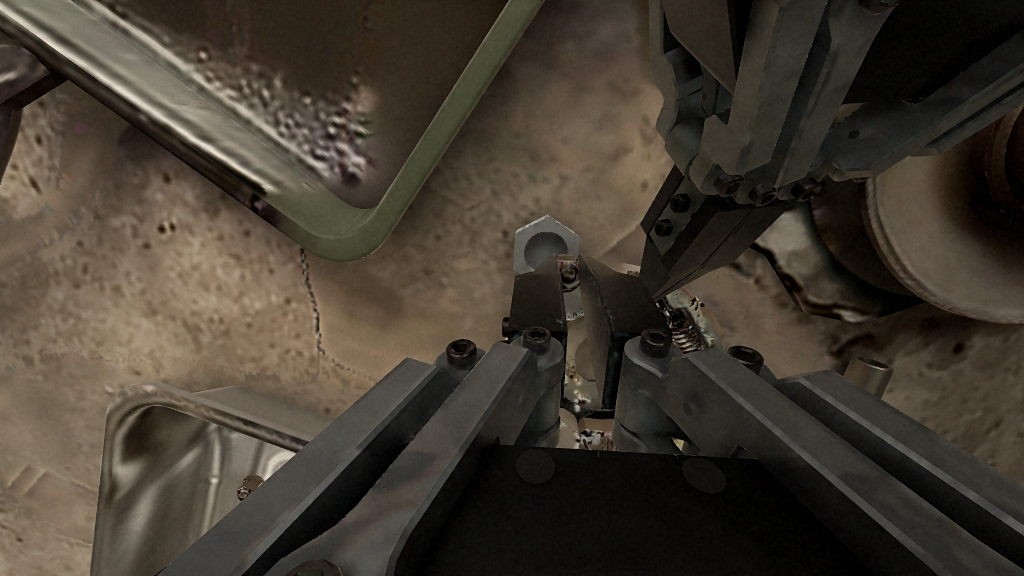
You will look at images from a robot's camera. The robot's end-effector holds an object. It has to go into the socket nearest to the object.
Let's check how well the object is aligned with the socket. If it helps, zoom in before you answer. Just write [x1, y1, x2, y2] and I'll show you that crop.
[500, 200, 640, 340]
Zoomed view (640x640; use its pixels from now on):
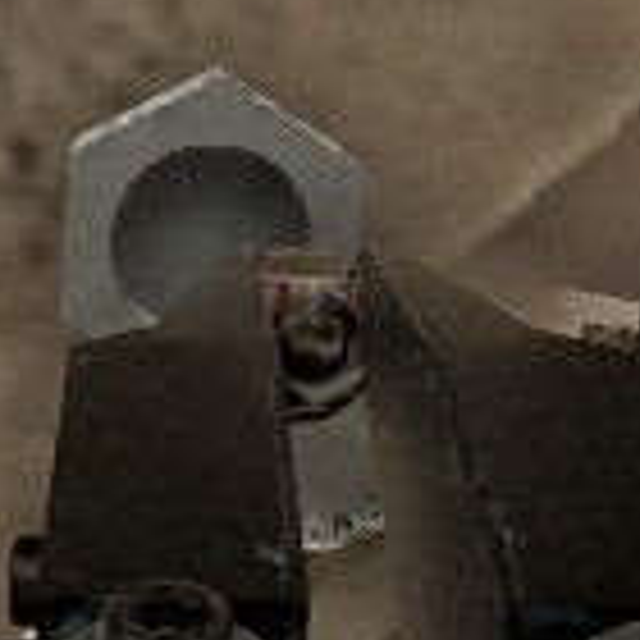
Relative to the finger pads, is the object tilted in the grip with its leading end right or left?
Left
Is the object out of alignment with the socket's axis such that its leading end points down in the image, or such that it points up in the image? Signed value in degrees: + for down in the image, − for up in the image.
+7
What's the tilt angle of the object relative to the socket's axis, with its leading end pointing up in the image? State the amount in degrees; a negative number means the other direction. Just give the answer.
-7
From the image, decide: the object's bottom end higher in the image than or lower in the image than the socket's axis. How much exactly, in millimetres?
Lower, 4.7 mm
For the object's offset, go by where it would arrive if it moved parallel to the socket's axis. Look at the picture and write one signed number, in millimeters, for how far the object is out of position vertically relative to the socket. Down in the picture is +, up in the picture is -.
+4.7 mm
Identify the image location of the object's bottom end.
(291, 337)
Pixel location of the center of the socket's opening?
(211, 246)
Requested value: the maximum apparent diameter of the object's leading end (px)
180 px
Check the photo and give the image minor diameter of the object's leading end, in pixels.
175 px
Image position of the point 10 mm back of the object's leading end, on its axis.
(311, 347)
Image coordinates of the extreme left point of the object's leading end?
(202, 336)
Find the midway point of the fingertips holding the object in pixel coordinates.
(303, 272)
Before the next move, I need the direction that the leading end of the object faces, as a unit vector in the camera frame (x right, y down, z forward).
[-0.02, -0.12, 0.99]
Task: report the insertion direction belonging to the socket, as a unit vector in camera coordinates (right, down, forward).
[0.06, -0.23, 0.97]
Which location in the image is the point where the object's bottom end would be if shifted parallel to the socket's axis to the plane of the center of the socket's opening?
(275, 297)
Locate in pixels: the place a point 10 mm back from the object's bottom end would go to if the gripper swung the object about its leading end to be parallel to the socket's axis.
(301, 362)
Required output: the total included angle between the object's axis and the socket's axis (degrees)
8 degrees
